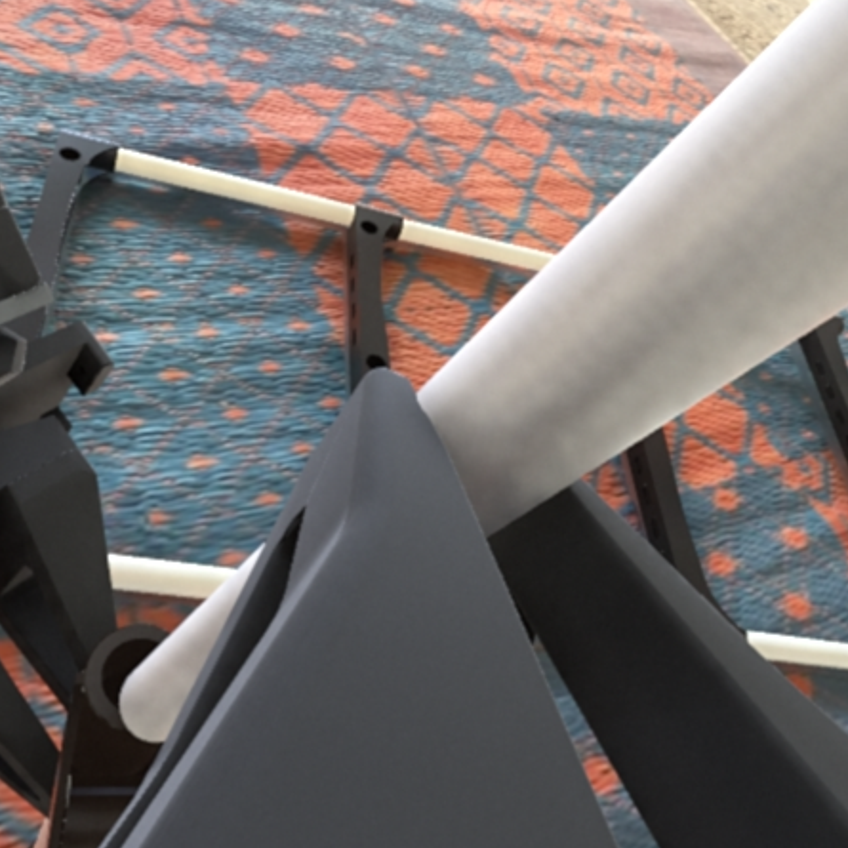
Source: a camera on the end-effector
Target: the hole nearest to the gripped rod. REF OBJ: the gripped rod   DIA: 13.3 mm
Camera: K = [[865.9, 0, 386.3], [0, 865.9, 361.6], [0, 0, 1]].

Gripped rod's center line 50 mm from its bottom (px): [253, 624]
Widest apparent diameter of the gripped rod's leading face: 81 px
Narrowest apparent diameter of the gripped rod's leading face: 75 px

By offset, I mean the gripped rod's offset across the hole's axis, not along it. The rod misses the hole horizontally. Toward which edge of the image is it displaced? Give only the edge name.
right

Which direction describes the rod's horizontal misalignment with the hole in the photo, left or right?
Right
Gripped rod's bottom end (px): [158, 700]
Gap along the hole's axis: 3 mm
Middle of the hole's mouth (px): [139, 675]

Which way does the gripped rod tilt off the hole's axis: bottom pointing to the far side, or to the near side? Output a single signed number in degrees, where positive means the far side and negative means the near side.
5

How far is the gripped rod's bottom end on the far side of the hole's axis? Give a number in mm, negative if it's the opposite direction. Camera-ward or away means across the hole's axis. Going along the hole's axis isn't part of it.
-4

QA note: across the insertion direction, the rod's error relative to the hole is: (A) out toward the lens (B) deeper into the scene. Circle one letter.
A
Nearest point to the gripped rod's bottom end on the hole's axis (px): [142, 669]
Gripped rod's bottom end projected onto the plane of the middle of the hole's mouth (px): [155, 706]
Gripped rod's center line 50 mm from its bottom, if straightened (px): [226, 576]
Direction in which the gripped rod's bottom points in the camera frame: [-0.45, 0.49, 0.75]
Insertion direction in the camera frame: [-0.37, 0.61, 0.70]
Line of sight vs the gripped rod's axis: 17°
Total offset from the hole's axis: 6 mm
